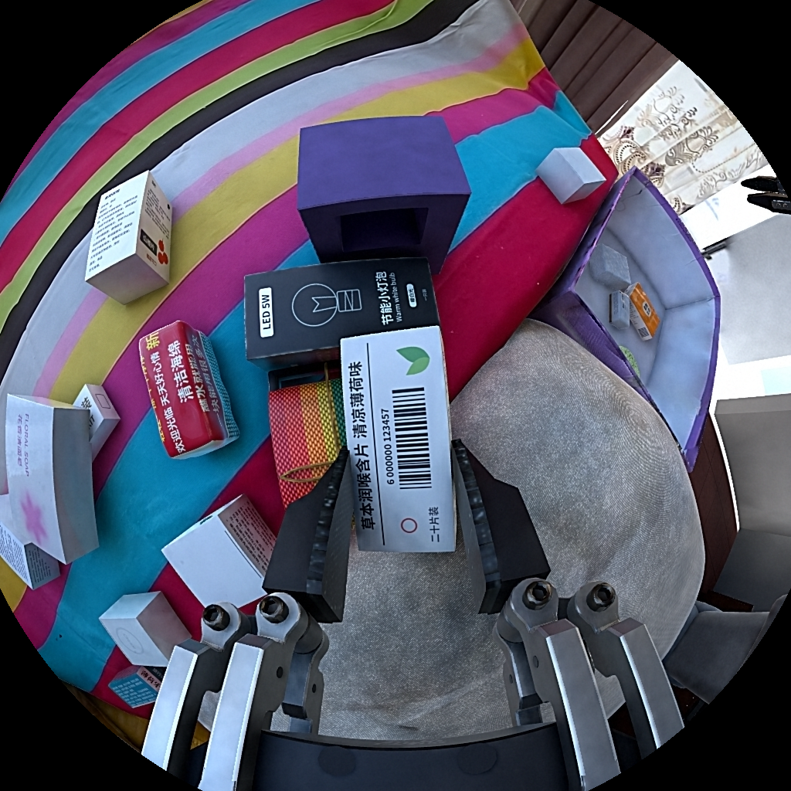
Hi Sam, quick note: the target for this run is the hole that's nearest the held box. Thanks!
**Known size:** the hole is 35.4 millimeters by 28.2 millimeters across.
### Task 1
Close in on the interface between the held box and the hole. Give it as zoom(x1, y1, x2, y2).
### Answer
zoom(160, 130, 630, 600)
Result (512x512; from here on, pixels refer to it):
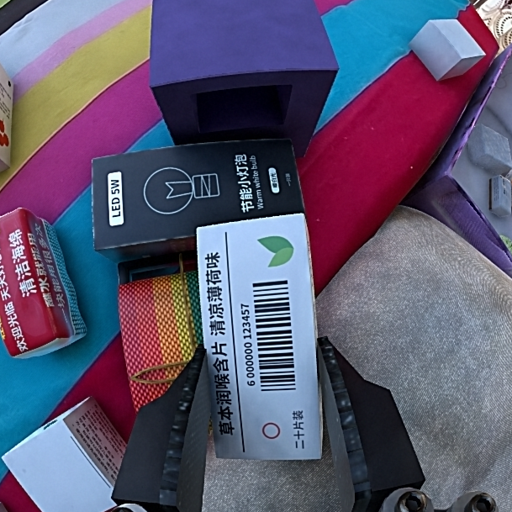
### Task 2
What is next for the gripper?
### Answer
Tilt the held box's tail end 3.2° right, pivoting on its leading end. Twist it 13.5° clockwise, as seen from its tail end. Shift the held box 0.7 mm right. Then guide it straight in.
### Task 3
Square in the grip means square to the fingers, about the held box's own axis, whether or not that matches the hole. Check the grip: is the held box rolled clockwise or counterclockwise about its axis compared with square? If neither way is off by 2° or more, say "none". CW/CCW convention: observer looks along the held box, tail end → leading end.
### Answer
counterclockwise
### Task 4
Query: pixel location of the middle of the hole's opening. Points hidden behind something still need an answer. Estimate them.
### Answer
(241, 109)
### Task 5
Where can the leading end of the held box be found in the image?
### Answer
(256, 228)
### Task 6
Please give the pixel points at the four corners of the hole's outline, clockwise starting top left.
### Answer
(188, 94), (293, 84), (284, 124), (199, 133)
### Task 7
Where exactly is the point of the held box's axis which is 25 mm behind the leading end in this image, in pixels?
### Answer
(262, 303)
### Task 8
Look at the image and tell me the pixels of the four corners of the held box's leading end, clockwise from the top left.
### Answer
(195, 226), (304, 211), (308, 231), (221, 241)
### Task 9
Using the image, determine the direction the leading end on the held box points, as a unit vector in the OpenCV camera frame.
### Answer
[-0.08, -0.99, 0.06]
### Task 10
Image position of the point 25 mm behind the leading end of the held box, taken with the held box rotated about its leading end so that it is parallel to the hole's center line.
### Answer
(267, 303)
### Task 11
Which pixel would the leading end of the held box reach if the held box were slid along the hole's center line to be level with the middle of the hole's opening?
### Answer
(239, 110)
